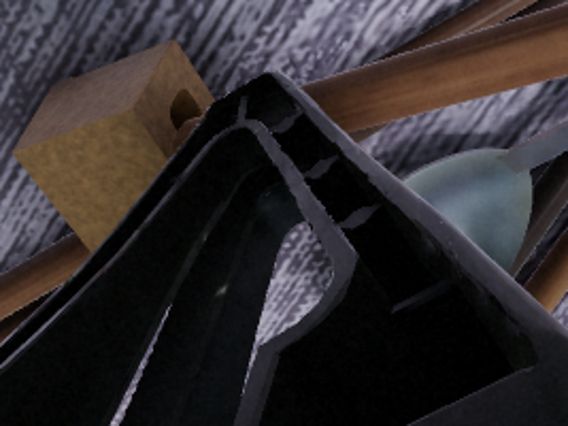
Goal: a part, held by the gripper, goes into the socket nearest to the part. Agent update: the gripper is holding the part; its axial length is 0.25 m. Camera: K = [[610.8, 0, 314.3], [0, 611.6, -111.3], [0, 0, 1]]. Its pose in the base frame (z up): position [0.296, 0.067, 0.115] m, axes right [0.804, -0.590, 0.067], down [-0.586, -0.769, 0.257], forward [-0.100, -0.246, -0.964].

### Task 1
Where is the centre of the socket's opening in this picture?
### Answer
(187, 115)
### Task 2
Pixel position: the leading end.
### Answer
(187, 147)
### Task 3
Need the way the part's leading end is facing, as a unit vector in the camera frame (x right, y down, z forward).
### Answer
[-0.82, 0.38, 0.42]
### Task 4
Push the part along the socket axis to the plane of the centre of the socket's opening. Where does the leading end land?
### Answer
(170, 152)
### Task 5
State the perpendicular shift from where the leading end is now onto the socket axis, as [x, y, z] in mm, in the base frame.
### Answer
[2.1, -0.1, -8.4]
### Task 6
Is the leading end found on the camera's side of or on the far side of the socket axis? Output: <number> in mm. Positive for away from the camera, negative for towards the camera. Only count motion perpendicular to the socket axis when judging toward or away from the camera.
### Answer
-7.0
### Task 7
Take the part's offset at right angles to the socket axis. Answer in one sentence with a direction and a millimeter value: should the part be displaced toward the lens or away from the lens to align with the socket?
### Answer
It should be displaced 7.0 mm away from the lens.
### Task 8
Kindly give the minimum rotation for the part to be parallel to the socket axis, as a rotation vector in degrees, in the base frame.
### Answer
[2, 7, -3]
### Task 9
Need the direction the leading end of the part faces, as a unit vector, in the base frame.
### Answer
[-0.93, 0.09, -0.36]
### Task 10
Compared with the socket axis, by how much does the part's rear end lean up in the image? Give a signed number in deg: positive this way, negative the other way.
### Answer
-1
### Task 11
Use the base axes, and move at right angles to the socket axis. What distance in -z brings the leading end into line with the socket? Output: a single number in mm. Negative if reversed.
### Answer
8.4
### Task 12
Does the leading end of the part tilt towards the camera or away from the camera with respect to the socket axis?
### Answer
away
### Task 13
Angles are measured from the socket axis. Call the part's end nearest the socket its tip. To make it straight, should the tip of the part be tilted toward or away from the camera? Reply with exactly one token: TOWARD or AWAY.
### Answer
TOWARD
